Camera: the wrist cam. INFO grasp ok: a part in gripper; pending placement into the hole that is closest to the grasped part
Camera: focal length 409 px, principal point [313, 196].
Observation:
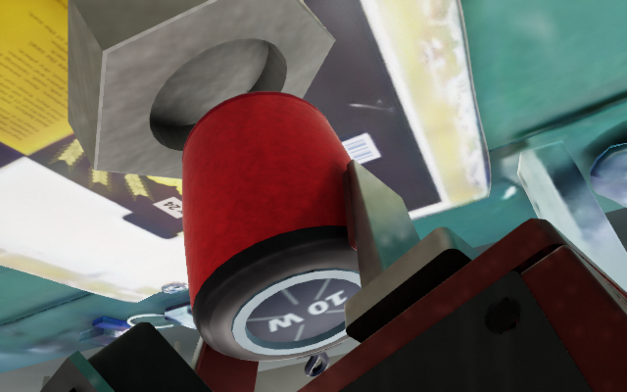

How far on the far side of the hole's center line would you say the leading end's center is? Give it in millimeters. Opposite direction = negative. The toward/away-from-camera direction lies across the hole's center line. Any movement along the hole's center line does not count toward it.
-0.8
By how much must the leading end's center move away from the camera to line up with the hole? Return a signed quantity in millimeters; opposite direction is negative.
+0.8
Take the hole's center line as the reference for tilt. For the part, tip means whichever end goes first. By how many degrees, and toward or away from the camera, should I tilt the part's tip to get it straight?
28 degrees, toward the camera.
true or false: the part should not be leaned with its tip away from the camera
true
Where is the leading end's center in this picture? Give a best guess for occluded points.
[261, 157]
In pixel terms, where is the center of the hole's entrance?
[223, 101]
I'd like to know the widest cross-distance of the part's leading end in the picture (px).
152 px
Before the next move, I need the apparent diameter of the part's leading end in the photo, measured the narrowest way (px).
120 px
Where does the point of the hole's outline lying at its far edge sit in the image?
[244, 132]
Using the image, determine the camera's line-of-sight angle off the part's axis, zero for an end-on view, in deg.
39°
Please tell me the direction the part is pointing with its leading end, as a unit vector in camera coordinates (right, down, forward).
[-0.26, -0.67, 0.69]
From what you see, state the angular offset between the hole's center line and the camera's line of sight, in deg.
57°
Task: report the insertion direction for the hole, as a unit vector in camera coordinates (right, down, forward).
[-0.56, -0.78, 0.28]
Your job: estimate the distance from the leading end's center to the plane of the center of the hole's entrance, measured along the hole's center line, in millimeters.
38.8 mm
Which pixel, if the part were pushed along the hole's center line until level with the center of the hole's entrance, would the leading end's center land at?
[222, 101]
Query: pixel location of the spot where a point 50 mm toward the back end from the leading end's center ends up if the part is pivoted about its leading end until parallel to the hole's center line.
[318, 240]
